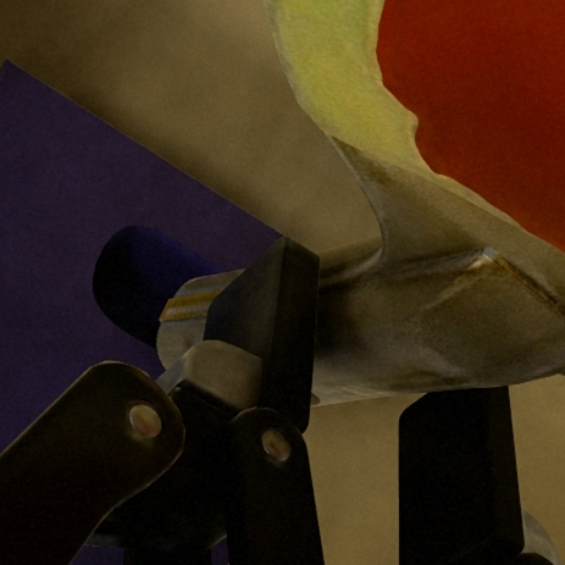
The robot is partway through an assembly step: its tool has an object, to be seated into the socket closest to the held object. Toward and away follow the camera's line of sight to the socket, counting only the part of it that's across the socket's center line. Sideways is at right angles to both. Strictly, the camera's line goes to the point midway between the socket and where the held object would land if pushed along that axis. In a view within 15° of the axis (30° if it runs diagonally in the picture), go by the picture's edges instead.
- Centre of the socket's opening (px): (170, 294)
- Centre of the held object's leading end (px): (226, 348)
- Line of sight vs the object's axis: 29°
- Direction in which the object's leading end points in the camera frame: [-0.60, 0.13, 0.79]
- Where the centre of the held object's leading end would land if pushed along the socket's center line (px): (186, 375)
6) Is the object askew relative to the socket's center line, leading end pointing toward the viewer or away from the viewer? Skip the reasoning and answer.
Away
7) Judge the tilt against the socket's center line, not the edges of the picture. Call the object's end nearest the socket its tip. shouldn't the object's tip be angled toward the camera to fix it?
yes
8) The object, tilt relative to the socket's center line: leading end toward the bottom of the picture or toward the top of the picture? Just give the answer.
Up
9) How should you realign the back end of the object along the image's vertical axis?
Tilt it up
